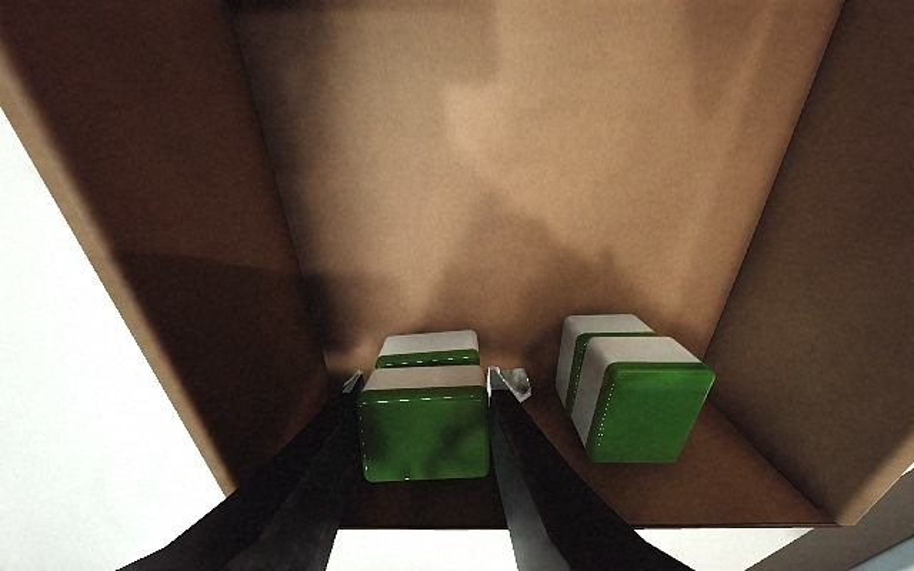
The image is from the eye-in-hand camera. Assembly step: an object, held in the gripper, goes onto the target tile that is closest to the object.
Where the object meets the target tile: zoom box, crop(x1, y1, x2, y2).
crop(330, 300, 540, 510)
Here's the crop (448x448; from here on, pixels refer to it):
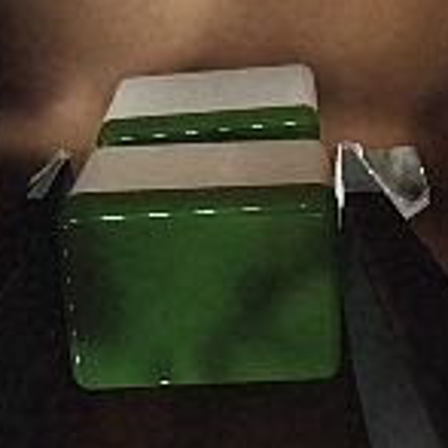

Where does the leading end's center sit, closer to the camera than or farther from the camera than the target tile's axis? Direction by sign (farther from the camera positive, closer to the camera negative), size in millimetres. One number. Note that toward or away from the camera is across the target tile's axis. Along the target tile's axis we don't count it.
-0.2

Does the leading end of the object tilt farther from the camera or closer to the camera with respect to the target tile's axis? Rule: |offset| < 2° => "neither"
farther

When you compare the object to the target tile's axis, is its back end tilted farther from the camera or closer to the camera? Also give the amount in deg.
12° closer

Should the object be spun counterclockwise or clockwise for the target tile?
Counterclockwise

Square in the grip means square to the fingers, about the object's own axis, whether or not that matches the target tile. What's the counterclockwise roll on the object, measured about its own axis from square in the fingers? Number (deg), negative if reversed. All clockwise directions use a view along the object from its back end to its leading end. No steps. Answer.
0

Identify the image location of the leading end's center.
(212, 216)

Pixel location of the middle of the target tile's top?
(215, 195)

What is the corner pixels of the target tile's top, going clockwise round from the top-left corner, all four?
(91, 137), (318, 122), (327, 247), (123, 259)

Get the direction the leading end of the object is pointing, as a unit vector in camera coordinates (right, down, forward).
[-0.02, -0.20, 0.98]

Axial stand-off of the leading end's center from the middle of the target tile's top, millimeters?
5.7 mm

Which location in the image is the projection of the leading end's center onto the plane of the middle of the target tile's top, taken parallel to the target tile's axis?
(215, 194)

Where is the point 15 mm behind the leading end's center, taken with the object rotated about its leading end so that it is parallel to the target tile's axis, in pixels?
(203, 286)

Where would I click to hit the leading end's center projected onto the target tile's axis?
(212, 217)
